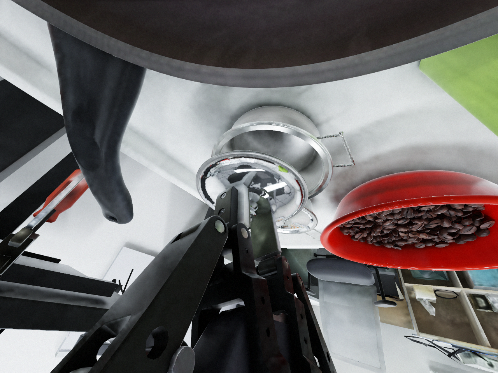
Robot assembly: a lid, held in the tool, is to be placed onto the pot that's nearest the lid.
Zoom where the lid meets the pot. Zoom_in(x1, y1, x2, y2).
zoom_in(130, 50, 370, 290)
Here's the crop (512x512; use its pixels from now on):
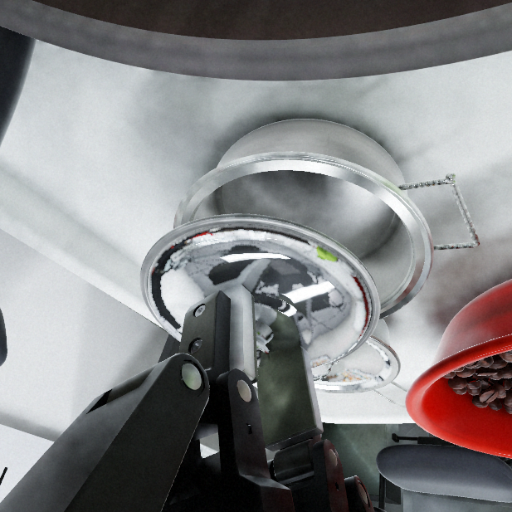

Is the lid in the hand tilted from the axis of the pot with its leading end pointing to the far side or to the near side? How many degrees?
Far side, 6°

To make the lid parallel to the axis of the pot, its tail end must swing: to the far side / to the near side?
Far side

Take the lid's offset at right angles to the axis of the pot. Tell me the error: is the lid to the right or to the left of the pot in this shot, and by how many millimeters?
To the left, 11.3 millimeters

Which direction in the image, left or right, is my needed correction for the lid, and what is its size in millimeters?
Right, 11.3 mm

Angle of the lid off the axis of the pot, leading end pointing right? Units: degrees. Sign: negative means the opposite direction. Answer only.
-3

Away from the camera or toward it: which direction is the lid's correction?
Toward the camera.

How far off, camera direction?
10.9 mm too far from the camera.

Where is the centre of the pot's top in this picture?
(294, 266)

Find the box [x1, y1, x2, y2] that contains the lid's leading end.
[141, 212, 380, 367]

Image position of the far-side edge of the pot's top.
(277, 326)

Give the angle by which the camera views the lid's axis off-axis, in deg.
53°

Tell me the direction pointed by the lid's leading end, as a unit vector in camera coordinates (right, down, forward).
[0.15, -0.75, 0.64]

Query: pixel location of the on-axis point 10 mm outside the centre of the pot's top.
(290, 285)

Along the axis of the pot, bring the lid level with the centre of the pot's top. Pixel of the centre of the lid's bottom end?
(264, 276)

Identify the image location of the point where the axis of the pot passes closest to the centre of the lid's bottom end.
(287, 299)
